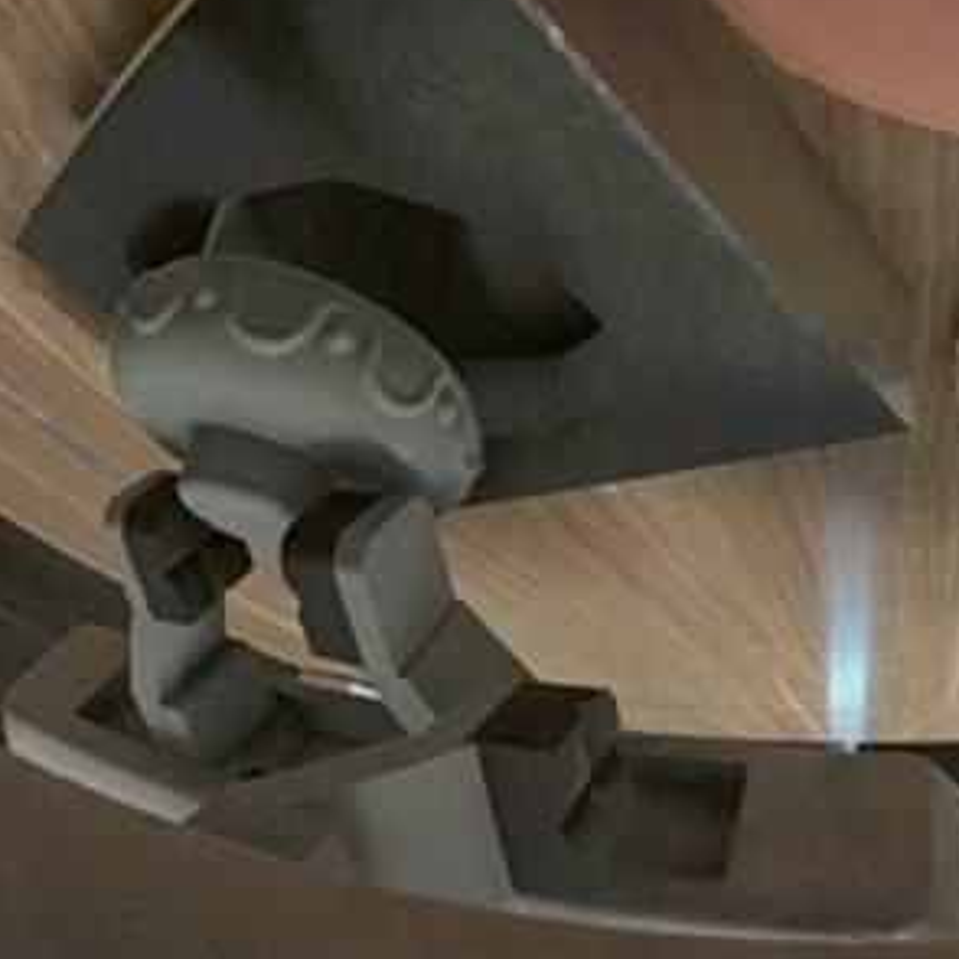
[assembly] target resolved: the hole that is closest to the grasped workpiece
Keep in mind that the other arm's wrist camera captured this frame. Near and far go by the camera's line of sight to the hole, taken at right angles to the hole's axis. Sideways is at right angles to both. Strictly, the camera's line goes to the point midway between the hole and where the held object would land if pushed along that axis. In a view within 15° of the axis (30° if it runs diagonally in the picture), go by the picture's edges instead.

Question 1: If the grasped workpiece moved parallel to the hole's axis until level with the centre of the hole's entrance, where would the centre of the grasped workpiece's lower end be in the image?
(315, 338)
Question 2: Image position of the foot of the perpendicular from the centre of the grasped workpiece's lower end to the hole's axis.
(391, 356)
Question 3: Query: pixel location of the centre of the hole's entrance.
(398, 333)
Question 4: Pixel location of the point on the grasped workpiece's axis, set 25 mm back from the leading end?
(258, 513)
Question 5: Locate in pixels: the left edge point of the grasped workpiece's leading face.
(153, 293)
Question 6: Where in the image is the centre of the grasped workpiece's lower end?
(307, 359)
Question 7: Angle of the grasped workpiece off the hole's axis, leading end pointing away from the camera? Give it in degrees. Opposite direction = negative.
0
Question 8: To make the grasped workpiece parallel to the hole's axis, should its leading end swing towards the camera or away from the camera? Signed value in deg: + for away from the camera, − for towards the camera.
0
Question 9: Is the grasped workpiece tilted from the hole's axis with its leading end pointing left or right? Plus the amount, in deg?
Right, 1 degree
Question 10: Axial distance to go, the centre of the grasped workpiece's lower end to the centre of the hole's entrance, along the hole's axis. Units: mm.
3.7 mm
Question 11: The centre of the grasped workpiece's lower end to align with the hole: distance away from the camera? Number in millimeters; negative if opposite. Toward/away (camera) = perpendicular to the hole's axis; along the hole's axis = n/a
-11.8
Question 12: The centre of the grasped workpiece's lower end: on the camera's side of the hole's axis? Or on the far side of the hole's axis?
Far side
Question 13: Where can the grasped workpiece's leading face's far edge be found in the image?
(294, 421)
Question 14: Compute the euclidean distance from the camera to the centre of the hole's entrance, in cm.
13.1 cm
